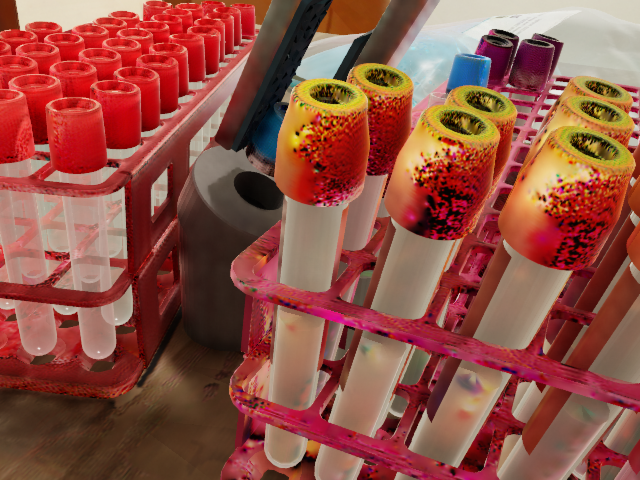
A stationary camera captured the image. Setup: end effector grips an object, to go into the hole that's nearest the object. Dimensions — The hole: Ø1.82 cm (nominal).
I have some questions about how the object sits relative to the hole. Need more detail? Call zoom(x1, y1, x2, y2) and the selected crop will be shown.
zoom(160, 110, 300, 250)
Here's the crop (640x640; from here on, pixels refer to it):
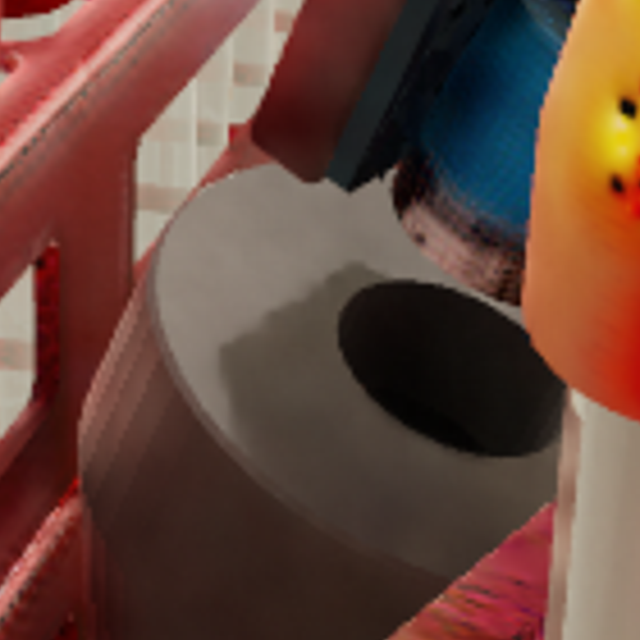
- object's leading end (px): x=496, y=235
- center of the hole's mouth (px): x=455, y=367
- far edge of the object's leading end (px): x=524, y=186
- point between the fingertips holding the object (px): x=504, y=223
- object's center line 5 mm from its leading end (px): x=527, y=181
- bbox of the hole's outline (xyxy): [338, 280, 569, 457]
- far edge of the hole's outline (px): x=488, y=304
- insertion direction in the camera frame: [-0.45, 0.67, 0.60]
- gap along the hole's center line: 12.1 mm
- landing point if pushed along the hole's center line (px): x=429, y=359
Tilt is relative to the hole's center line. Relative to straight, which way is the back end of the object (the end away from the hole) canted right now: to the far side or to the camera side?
Far side
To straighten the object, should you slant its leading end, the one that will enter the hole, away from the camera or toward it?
away
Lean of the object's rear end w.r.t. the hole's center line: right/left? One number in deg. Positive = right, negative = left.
1
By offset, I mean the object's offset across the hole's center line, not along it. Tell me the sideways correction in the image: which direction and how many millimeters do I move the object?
Right, 1.9 mm
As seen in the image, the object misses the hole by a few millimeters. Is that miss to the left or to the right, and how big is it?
To the left, 1.9 mm
